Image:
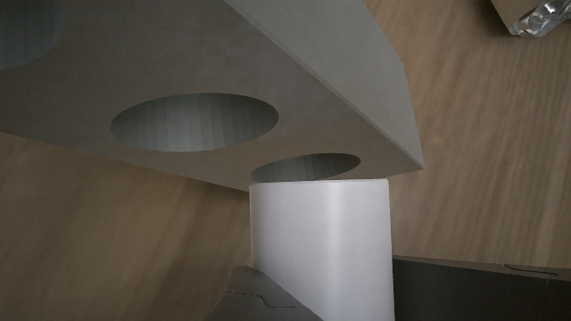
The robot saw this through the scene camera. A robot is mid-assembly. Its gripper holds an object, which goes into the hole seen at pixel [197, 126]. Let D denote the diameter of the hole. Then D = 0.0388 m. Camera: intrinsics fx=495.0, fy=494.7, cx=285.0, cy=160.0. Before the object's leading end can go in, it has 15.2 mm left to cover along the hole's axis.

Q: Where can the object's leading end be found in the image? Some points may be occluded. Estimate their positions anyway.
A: (318, 181)

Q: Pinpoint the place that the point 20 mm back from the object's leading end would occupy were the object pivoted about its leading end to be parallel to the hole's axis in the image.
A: (330, 264)

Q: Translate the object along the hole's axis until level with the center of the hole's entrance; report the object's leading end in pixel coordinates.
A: (309, 123)

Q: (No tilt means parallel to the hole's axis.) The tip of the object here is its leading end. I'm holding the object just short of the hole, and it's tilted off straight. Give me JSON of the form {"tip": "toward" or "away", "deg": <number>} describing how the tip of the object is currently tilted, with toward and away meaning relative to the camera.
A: {"tip": "toward", "deg": 12}

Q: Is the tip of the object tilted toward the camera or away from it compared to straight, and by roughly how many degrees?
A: Toward the camera, 12°

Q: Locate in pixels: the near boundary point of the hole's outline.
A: (182, 94)

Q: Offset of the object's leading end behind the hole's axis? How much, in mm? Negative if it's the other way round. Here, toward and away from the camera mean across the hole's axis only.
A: +7.0

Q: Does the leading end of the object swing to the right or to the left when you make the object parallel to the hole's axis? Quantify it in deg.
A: Left, 5°

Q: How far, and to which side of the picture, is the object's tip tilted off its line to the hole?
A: 5° to the right

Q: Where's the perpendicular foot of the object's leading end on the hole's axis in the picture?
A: (202, 189)

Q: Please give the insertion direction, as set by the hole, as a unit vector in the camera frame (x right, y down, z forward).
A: [-0.13, -0.96, 0.26]

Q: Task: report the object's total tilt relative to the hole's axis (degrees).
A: 13°
